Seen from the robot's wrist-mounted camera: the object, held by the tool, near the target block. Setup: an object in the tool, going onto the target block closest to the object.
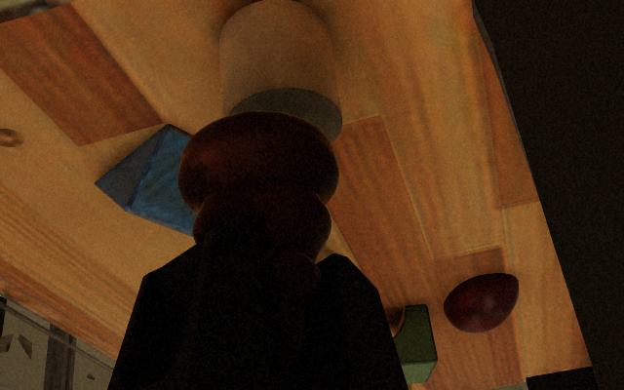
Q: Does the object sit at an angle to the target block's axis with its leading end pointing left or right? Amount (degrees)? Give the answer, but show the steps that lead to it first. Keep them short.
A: Leading end at (257, 150)
30 mm back along its center line: (266, 275)
If it were straight, that would be at (266, 275)
The difference has a component of 0.2 px left
At about 5.23 px/mm, that's 0.2 / 5.23 = 0.0 mm
Its tail end leans asin(0.0 / 30) = 0° that way
Final answer: 0°
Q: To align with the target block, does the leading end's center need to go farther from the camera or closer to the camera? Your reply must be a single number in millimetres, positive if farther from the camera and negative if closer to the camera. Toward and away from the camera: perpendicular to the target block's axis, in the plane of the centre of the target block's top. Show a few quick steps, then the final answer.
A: Leading end at (257, 150), target block at (283, 129)
Gap along the axis ≈ 13.7 mm
Pushed straight on, it lands at (253, 101)
Its miss has a component of 29.9 px closer to the camera
Scale that way ≈ 2.77 px/mm
Offset = 29.9 / 2.77 = 10.8 mm
Final answer: 10.8
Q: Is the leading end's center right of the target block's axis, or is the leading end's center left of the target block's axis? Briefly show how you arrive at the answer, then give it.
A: Leading end at (257, 150), target block at (283, 129)
Gap along the axis ≈ 13.7 mm
Pushed straight on, it lands at (253, 101)
Its miss has a component of 27.6 px left
Scale that way ≈ 4.33 px/mm
Offset = 27.6 / 4.33 = 6.4 mm
Final answer: Left
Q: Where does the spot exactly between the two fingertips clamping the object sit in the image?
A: (258, 264)
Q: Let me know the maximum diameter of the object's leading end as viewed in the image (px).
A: 140
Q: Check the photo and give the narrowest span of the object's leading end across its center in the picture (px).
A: 84
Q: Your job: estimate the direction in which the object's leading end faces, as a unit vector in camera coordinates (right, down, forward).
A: [-0.10, -0.83, 0.54]
